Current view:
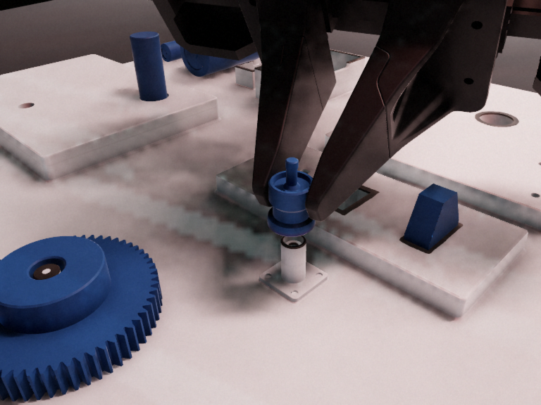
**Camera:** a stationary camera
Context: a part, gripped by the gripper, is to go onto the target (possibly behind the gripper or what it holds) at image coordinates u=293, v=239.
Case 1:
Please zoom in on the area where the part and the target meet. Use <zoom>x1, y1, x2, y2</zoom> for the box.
<zoom>180, 130, 400, 350</zoom>
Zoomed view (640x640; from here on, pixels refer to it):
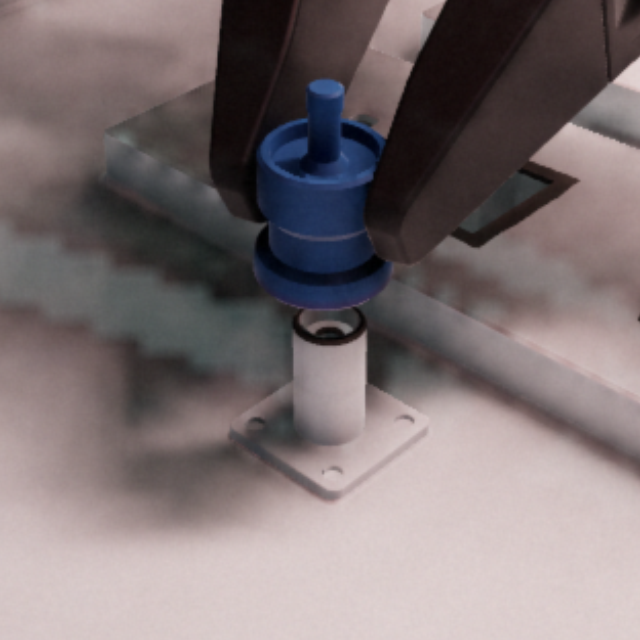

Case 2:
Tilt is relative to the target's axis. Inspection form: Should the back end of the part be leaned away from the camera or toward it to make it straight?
The back end should be leaned 3° away from the camera.

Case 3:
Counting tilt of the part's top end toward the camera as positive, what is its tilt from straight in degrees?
3°
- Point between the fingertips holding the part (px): [322, 231]
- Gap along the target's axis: 11 mm
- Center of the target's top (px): [329, 319]

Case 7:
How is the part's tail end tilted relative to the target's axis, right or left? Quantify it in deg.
Right, 1°
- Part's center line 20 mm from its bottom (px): [324, 104]

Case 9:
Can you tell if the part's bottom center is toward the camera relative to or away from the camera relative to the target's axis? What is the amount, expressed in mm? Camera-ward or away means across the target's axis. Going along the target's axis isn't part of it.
Toward, 7 mm
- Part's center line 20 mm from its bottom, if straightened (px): [322, 99]
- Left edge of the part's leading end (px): [253, 269]
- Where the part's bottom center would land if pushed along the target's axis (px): [323, 357]
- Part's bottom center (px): [323, 270]
